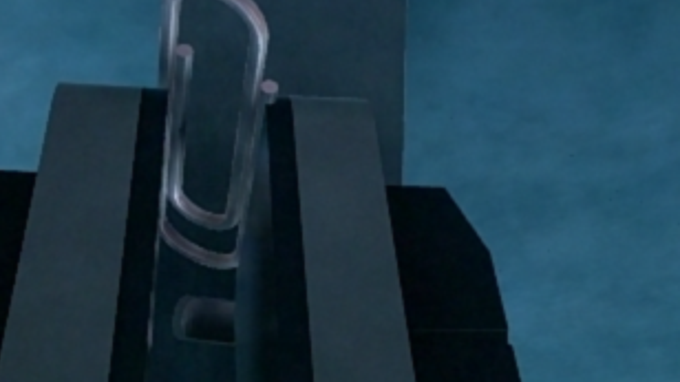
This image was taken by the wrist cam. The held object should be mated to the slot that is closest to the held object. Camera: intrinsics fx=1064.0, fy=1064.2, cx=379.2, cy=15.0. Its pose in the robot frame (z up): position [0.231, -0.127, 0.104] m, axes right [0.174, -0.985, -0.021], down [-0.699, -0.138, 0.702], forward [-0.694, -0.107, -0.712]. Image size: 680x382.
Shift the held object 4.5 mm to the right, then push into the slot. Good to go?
No. Turn the held object 20° anticlockwise, as seen from its back end. Then make that move, and guide it straight in.

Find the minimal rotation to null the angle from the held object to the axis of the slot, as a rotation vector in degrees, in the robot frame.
[0, -1, 0]

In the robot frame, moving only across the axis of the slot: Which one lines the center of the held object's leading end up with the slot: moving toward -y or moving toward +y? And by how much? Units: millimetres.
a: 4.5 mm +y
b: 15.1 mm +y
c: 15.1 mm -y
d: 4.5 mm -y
d

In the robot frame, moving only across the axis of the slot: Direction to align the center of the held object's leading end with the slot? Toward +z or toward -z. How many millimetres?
0.3 mm -z

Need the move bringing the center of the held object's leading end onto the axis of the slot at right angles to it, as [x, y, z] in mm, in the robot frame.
[0.0, -4.5, -0.3]
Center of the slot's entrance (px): (246, 324)
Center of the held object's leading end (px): (197, 258)
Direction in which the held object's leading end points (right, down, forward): [-0.17, 0.71, 0.68]
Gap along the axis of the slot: 9.6 mm
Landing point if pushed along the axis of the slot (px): (191, 322)
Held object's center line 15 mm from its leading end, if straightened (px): (210, 134)
